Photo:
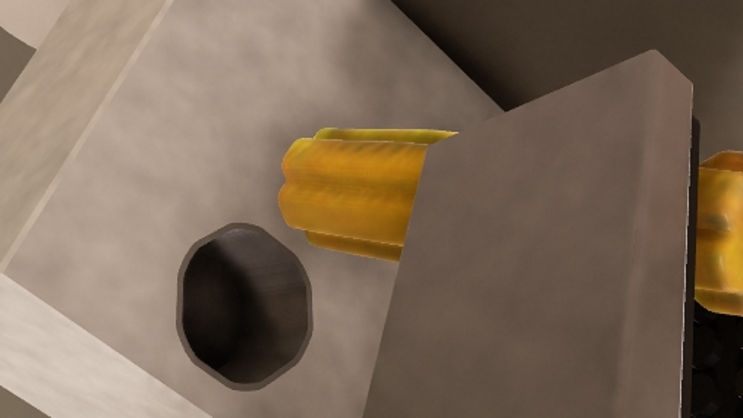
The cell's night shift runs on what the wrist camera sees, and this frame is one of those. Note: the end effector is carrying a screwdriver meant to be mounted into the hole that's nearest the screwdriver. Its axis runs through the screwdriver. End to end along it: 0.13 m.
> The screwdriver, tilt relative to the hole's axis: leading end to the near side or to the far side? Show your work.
If it were straight, the screwdriver would be seen about 38° from end-on
It's seen about 33° from end-on
Its tail end leans 38 - 33 = 5° to the near side, so its leading end points to the far side
Answer: far side
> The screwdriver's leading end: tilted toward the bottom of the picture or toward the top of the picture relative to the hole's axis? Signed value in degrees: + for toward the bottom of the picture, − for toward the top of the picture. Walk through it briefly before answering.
Leading end at x=319, y=185
50 mm back along its center line: x=688, y=221
If it were straight, that would be at x=716, y=93
The difference has a component of 121.7 px toward the bottom of the picture
At about 13.37 px/mm, that's 121.7 / 13.37 = 9.1 mm
Its tail end leans asin(9.1 / 50) = 10° that way, so its leading end points toward the top of the picture
Answer: -10
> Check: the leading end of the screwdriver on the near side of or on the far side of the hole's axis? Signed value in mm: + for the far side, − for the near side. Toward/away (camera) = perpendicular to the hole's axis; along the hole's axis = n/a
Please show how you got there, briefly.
Leading end at x=319, y=185, hole at x=247, y=303
Gap along the axis ≈ 19.3 mm
Pushed straight in, it lands at x=218, y=208
Its miss has a component of 12.7 px to the near side
Scale that way ≈ 7.3 px/mm
Offset = 12.7 / 7.3 = 1.7 mm
Answer: -1.7
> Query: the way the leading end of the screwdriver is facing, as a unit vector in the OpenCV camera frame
[-0.61, -0.04, 0.79]
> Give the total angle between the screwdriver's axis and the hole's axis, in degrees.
12
